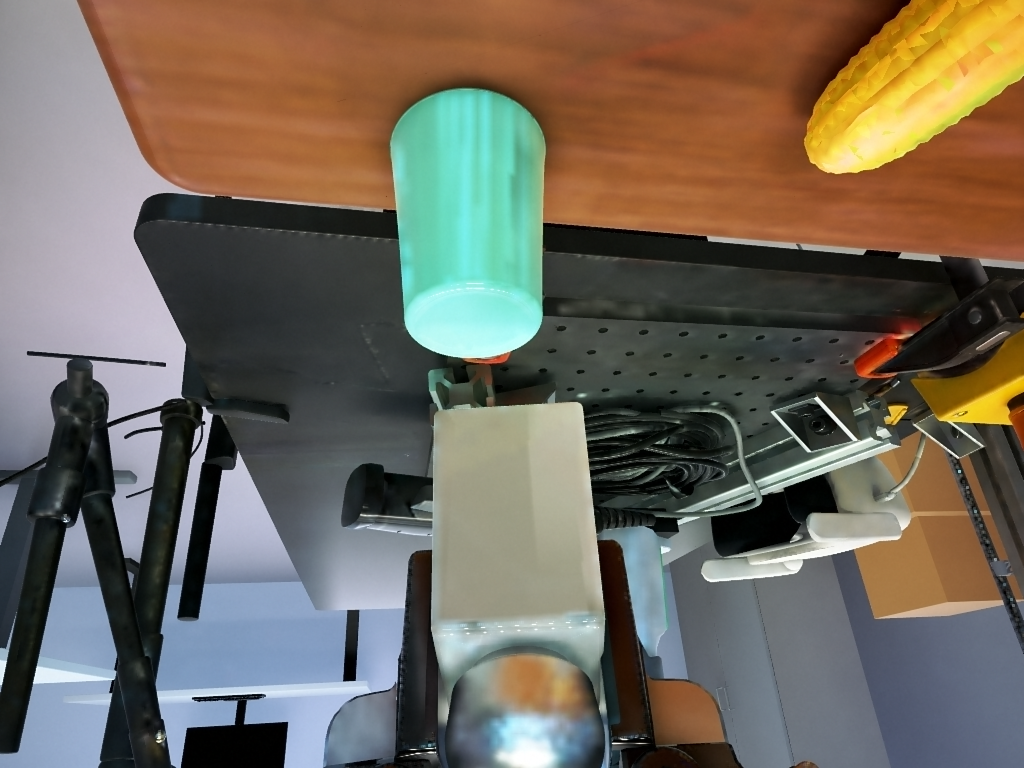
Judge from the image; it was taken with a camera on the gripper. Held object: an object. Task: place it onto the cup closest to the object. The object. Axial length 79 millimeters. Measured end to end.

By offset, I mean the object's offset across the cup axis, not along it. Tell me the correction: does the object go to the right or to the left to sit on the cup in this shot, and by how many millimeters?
To the left, 8.3 millimeters
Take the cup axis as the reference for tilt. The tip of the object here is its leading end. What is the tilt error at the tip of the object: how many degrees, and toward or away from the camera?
28° away from the camera
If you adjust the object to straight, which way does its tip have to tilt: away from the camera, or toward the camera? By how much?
Toward the camera, 28 degrees
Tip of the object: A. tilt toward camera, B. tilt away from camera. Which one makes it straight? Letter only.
A
